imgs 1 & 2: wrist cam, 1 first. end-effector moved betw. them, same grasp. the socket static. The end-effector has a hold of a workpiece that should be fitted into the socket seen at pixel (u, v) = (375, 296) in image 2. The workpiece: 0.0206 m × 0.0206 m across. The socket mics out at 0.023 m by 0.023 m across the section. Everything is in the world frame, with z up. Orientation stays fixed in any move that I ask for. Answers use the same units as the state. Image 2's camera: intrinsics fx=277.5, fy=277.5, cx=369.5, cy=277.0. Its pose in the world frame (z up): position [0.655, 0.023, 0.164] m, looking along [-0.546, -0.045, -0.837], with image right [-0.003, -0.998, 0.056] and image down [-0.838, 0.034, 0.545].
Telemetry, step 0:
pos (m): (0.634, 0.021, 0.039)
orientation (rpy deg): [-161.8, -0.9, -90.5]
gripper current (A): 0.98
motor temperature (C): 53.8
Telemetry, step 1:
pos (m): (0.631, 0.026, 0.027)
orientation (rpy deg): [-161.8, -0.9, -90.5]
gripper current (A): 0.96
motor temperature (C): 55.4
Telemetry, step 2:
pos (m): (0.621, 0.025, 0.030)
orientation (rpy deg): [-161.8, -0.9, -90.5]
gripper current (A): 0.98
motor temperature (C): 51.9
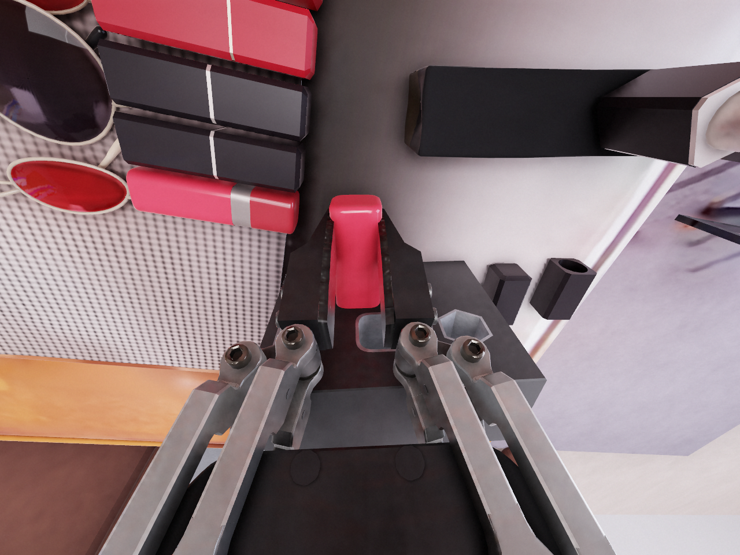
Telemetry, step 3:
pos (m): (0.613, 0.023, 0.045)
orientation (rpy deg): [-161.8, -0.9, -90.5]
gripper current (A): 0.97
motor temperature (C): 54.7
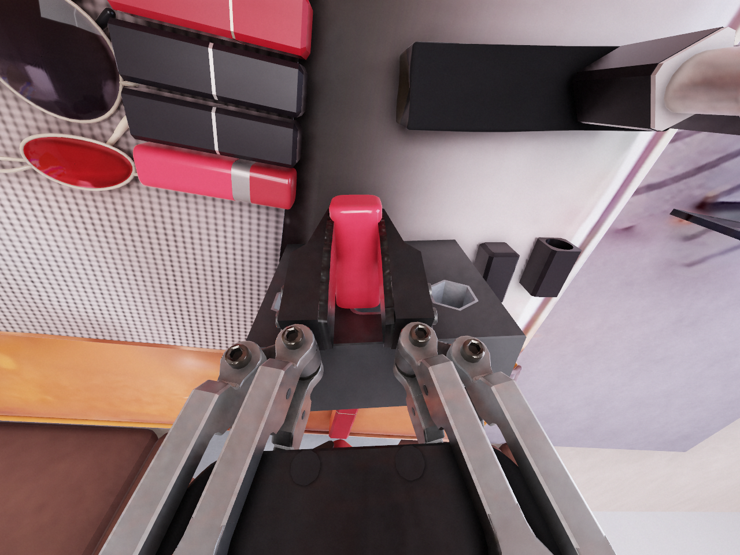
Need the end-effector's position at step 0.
(0.634, 0.021, 0.039)
